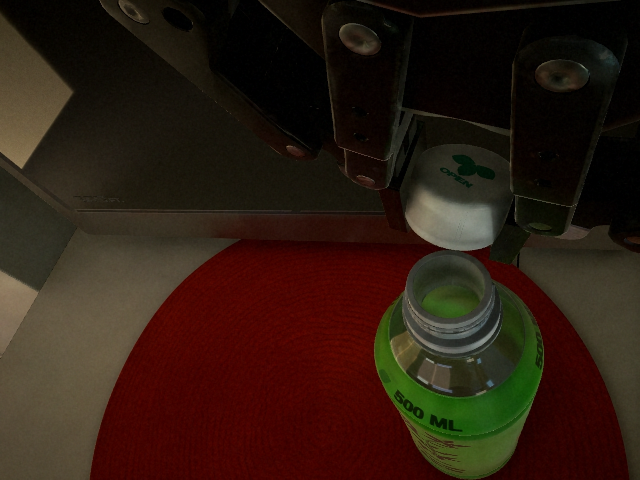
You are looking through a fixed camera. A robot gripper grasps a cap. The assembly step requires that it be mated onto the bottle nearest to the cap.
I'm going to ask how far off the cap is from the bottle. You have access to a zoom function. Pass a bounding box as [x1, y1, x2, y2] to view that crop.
[260, 70, 540, 350]
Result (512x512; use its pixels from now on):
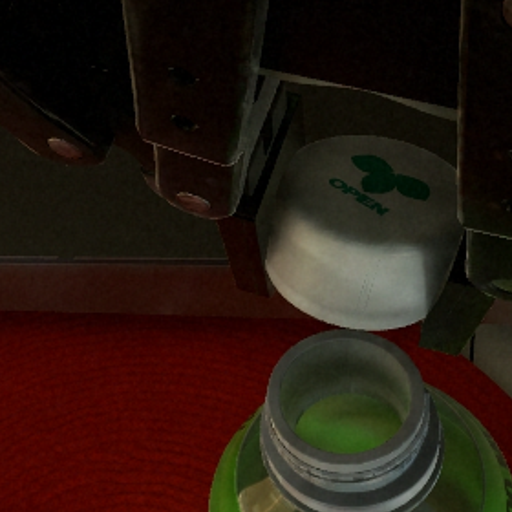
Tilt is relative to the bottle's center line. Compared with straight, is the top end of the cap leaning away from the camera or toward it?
Away
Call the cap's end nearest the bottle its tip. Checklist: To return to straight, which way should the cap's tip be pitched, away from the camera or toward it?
The tip should be pitched 14° away from the camera.
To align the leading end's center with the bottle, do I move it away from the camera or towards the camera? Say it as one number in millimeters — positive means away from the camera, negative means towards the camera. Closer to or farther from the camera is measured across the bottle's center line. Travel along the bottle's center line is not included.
-17.8
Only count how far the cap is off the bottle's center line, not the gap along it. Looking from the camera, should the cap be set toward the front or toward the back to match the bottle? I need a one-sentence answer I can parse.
It should be set toward the front.
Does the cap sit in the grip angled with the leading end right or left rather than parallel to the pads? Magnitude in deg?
0°
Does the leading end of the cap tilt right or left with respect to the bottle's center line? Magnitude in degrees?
left, 14°
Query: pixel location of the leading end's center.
(354, 269)
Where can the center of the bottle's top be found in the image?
(343, 393)
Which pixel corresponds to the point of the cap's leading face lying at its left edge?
(263, 261)
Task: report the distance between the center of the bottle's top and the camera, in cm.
14.8 cm
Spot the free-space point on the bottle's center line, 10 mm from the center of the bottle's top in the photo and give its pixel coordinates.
(340, 364)
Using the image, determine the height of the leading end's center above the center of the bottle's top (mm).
9.8 mm
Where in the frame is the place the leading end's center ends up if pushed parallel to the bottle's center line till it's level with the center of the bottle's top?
(356, 301)
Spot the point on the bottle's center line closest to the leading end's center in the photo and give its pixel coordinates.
(340, 365)
